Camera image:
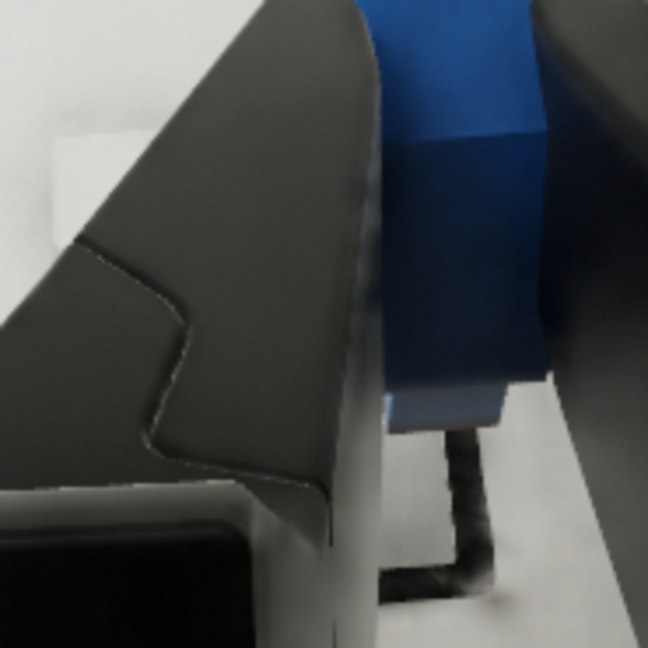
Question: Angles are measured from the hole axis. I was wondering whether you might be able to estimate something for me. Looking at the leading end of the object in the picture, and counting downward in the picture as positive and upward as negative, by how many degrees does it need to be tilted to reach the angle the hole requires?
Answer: -6°
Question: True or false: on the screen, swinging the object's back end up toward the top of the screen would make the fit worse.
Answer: True
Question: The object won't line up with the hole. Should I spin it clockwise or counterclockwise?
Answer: Spin it 2° clockwise.
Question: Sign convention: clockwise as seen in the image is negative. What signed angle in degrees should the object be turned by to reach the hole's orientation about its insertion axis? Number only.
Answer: -2
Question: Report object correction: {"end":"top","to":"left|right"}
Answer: {"end":"top","to":"left"}
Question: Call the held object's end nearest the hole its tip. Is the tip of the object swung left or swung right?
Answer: It's swung left.
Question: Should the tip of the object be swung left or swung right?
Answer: It should be swung right.
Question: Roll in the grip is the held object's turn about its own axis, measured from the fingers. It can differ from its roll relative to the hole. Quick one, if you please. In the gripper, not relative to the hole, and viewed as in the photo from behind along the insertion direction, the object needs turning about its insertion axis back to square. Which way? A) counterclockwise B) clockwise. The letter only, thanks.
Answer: B
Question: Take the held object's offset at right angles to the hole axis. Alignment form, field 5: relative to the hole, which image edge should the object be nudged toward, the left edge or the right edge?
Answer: Left edge
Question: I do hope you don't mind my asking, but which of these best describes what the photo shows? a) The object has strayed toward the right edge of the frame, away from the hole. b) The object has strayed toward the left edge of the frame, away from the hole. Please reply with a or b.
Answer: a
